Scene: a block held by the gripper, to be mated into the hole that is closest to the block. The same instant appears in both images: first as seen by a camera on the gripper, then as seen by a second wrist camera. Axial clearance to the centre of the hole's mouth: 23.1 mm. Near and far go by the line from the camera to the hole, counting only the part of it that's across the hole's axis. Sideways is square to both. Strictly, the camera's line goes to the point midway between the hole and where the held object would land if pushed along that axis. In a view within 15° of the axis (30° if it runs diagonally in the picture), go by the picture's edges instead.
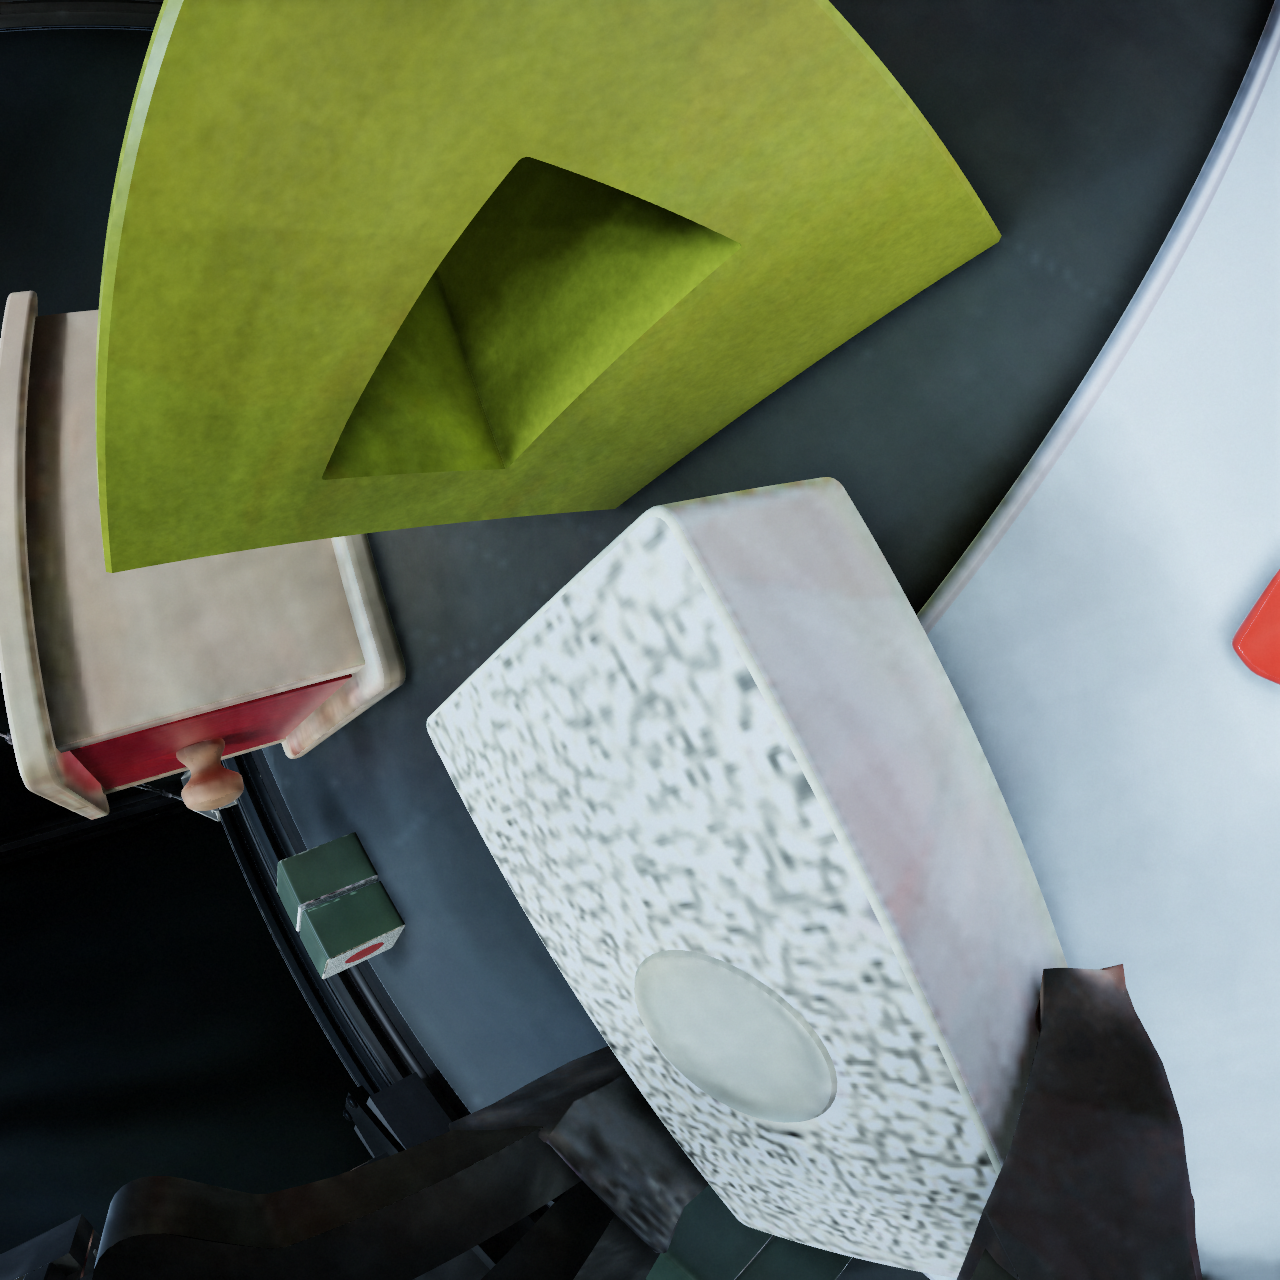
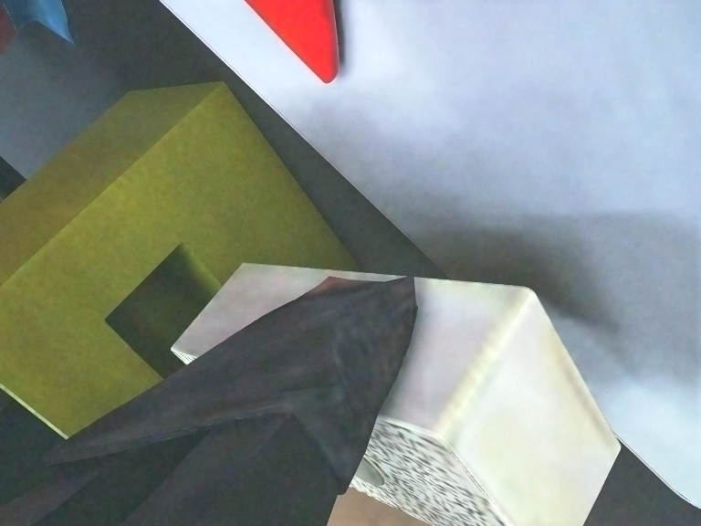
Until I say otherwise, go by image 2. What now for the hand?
Tilt the block's rear end 6 deg toward the bottom of the picture and 4 deg further from the camera, pivoting on its leading end. Shift the block 1.8 mm toward the bottom of the picture and 3.1 mm nearer to the camera. Then guide it straight in.

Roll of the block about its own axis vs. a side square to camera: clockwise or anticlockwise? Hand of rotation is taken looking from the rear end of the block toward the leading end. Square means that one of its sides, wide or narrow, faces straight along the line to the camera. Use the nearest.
Clockwise

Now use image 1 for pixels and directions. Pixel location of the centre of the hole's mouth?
(508,359)

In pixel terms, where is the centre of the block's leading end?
(607,605)

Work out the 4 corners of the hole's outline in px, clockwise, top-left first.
(518,153), (743,245), (506,468), (317,480)

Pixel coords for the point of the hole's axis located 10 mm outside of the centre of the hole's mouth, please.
(545,452)

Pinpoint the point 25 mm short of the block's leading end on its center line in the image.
(754,868)

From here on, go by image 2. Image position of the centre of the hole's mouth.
(199,337)

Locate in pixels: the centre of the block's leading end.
(264,362)

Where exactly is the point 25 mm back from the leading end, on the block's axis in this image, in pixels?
(336,382)

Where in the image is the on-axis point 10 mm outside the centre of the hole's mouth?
(219,348)

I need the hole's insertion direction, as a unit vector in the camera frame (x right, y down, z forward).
[-0.60, -0.15, 0.78]

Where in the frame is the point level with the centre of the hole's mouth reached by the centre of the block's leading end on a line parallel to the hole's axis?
(213,336)

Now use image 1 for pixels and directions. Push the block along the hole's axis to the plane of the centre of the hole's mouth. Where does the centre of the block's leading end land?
(516,377)

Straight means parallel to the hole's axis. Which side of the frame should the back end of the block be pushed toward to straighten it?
Left

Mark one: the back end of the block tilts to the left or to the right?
right
